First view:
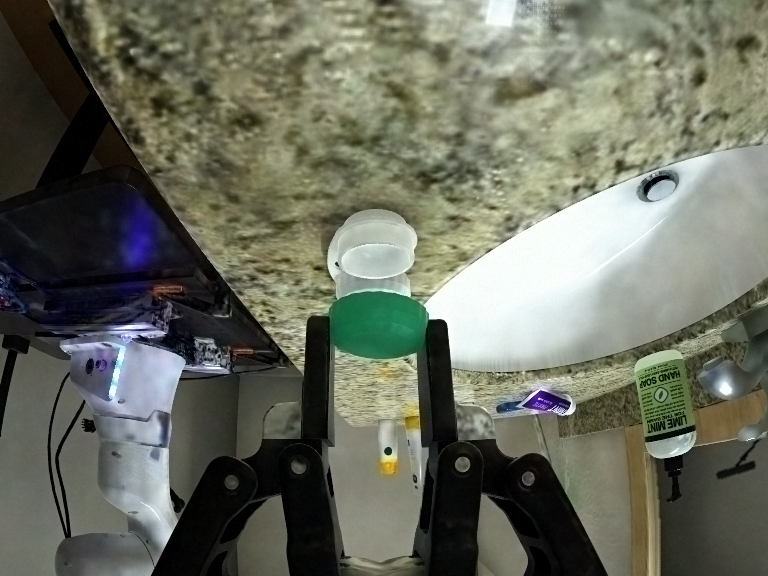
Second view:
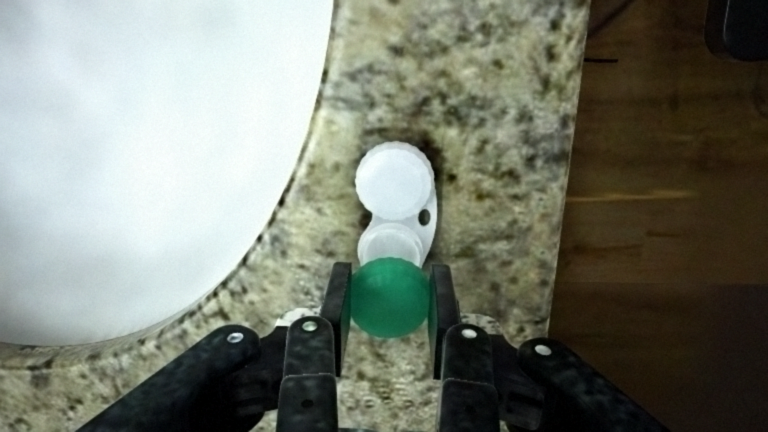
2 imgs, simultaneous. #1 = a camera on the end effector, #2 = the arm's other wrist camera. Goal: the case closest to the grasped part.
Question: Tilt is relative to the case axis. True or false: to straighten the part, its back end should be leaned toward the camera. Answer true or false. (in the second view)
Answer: true

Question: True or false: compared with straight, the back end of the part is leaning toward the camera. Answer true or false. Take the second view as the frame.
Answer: false

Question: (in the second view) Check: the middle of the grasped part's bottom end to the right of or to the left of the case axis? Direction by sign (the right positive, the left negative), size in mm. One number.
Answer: -0.1

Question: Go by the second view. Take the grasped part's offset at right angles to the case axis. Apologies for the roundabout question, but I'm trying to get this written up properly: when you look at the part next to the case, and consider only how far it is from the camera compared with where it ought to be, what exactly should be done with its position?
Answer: Move it closer to the camera

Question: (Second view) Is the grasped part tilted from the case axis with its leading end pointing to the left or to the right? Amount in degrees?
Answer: Left, 5°

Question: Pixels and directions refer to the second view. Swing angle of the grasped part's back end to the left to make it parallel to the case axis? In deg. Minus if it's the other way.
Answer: 5
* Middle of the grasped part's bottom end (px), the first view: (378, 316)
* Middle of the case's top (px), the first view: (376, 261)
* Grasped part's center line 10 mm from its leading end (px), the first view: (377, 345)
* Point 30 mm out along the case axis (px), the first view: (378, 344)
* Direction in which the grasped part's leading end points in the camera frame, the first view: [0.04, -0.85, 0.52]
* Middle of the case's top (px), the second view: (391, 258)
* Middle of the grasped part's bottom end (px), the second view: (388, 292)
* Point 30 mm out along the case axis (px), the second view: (388, 293)
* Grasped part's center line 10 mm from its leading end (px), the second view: (389, 309)
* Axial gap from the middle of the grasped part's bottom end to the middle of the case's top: 21.9 mm
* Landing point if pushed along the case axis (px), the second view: (390, 267)
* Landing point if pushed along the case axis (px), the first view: (377, 256)

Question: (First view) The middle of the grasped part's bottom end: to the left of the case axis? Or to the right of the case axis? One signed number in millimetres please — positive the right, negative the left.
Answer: 0.4
